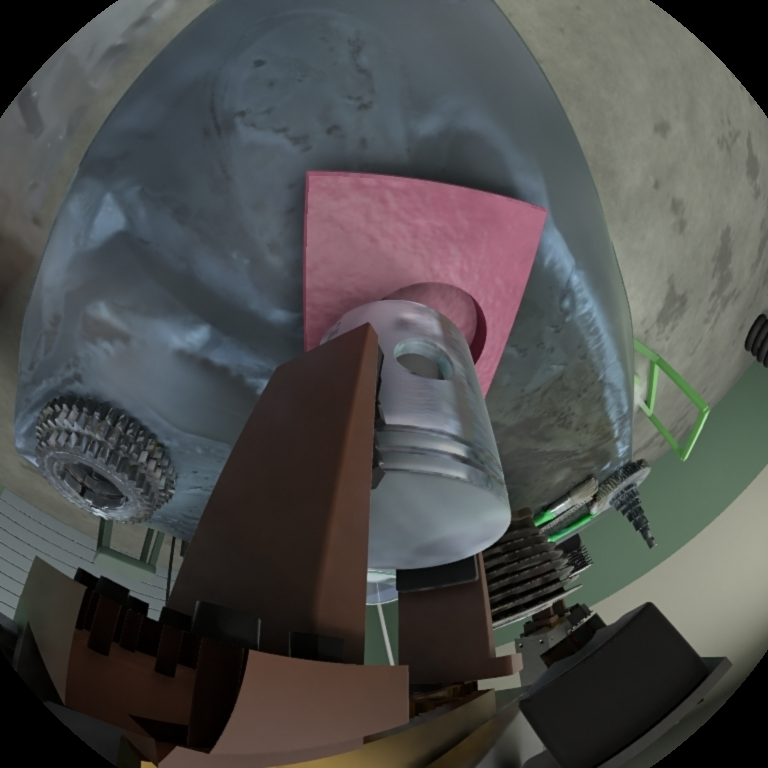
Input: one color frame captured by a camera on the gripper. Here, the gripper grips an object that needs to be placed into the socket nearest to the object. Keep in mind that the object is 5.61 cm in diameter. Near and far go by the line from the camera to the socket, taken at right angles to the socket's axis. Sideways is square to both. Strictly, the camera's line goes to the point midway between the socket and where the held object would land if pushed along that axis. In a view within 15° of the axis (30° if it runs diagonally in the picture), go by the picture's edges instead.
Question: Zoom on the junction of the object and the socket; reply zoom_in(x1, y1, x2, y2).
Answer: zoom_in(180, 130, 650, 600)
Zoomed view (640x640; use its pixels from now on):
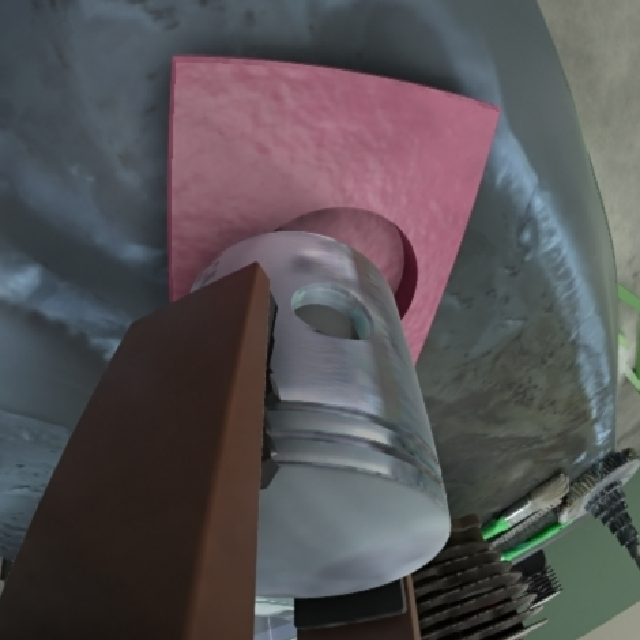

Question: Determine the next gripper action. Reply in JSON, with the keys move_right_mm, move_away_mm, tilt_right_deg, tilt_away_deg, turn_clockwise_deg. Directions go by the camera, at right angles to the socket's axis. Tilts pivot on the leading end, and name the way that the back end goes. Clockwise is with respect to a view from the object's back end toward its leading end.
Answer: {"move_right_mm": 13.9, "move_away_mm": 6.5, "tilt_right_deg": 12, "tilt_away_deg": 5, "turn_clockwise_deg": 0}
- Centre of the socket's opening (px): (331, 295)
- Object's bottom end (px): (291, 328)
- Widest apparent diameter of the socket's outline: 189 px
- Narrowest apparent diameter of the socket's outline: 151 px
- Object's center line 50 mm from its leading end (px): (287, 495)
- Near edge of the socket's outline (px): (299, 216)
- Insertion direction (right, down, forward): [-0.19, -0.64, 0.75]
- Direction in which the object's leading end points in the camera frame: [0.04, -0.65, 0.76]
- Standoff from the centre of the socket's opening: 13.9 mm
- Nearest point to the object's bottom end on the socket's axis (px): (345, 324)
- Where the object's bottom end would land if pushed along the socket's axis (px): (280, 298)
